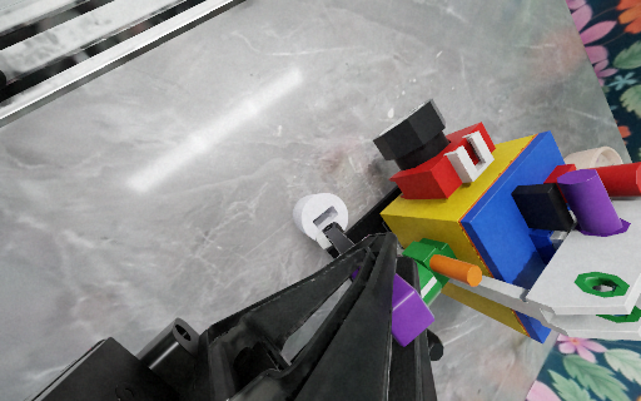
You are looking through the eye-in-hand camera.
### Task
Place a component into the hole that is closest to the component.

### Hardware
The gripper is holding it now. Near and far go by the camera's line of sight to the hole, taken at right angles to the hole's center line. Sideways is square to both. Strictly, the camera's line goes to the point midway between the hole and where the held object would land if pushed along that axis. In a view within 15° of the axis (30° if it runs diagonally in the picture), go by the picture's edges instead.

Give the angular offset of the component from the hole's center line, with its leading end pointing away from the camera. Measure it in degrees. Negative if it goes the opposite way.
5

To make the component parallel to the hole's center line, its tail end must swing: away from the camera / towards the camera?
away

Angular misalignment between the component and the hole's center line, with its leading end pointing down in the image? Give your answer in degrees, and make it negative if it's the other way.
-8

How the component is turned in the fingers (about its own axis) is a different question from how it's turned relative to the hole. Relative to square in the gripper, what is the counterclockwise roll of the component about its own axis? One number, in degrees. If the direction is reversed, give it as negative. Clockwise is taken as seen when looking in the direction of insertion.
-1

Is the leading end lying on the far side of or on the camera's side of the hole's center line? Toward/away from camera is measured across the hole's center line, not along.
far side

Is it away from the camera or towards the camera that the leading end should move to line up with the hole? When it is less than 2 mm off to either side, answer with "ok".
towards

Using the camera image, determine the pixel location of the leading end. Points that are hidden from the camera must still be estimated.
(327, 231)

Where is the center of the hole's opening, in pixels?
(325, 217)

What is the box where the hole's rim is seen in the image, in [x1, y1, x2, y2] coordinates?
[312, 204, 339, 230]

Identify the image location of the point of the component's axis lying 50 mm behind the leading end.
(343, 251)

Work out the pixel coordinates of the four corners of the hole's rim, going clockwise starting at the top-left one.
(312, 221), (332, 204), (339, 214), (319, 230)

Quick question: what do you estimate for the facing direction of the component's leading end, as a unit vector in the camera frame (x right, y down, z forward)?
[-0.16, -0.08, 0.98]

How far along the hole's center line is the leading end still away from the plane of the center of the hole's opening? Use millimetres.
Hard to tell from this far: roughly 0 to 7 mm. A closer look would help.

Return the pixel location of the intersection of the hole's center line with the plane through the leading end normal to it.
(326, 217)

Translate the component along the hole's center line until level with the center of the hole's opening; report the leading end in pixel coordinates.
(327, 231)
